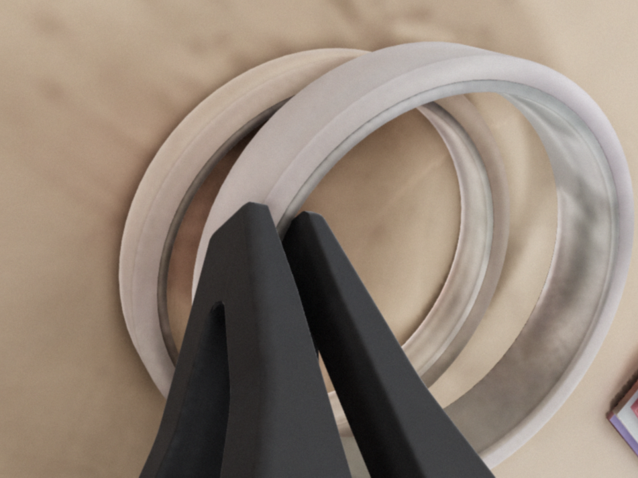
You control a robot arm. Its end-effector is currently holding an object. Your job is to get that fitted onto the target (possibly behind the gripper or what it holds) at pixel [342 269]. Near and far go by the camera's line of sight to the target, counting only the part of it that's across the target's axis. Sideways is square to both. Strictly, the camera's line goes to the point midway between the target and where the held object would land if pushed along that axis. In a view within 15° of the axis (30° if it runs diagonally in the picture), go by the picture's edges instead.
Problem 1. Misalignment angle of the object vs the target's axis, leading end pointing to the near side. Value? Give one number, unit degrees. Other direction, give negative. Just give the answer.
-1

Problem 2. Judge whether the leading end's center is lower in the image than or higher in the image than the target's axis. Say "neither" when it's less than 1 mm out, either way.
higher

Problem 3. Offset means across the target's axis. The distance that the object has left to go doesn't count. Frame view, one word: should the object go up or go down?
down

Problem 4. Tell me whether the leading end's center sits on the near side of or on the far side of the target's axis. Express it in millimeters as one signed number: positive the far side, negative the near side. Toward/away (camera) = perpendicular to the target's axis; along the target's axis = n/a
9.8

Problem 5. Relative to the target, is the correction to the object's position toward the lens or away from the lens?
Toward the lens

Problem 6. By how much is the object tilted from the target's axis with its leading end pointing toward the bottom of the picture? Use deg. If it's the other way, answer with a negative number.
0
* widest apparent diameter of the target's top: 426 px
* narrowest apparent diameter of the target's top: 340 px
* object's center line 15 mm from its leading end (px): (449, 298)
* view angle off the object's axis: 41°
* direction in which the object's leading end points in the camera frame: [-0.45, -0.33, 0.83]
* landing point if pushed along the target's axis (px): (395, 260)
